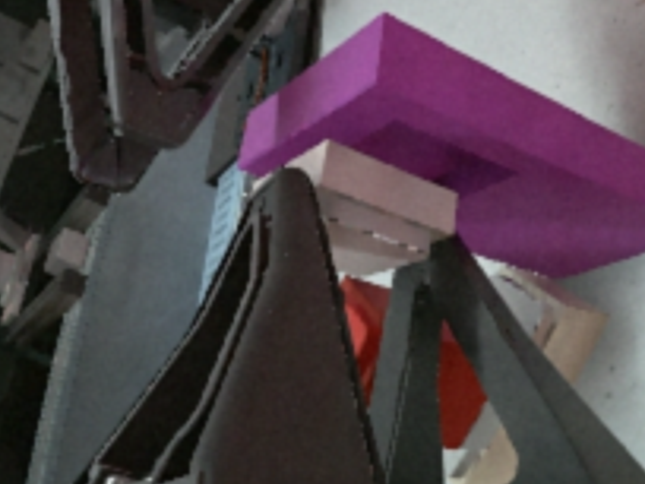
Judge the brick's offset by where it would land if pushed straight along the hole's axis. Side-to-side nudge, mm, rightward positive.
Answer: 12.0 mm
